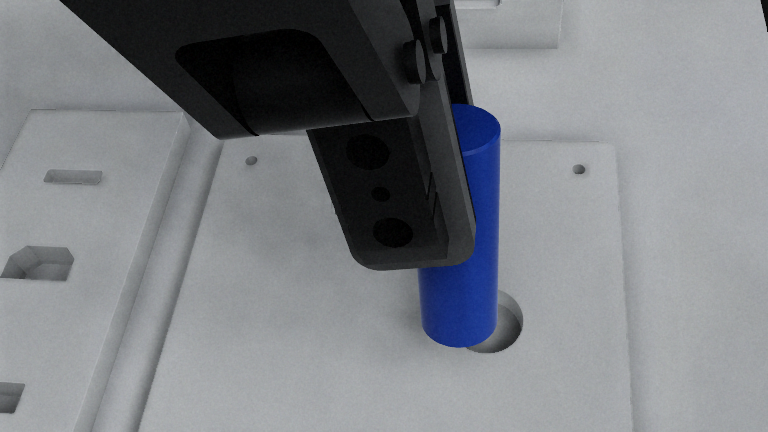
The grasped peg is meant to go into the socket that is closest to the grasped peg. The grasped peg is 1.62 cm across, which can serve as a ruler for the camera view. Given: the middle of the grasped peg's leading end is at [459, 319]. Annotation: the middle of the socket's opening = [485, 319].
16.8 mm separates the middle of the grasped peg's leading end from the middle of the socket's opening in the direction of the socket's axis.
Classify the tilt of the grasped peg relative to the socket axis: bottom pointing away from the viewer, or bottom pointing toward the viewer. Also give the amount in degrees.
Toward, 15°
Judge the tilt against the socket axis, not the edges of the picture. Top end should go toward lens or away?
toward
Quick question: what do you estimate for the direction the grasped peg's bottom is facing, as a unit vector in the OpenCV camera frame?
[0.08, 0.76, 0.64]
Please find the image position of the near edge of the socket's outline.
[487, 352]
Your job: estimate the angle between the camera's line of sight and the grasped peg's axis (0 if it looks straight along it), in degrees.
42°
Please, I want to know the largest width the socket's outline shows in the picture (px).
74 px
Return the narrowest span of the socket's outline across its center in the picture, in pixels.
65 px
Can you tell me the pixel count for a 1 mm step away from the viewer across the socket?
3.8
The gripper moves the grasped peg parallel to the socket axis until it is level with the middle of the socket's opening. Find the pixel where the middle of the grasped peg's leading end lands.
[461, 352]
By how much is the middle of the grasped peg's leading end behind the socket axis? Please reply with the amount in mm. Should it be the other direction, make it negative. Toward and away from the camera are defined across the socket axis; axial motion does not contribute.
-9
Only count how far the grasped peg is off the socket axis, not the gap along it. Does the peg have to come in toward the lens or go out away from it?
out
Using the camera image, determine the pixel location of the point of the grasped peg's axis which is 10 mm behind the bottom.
[458, 286]
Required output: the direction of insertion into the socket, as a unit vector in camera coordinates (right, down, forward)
[0.11, 0.57, 0.82]
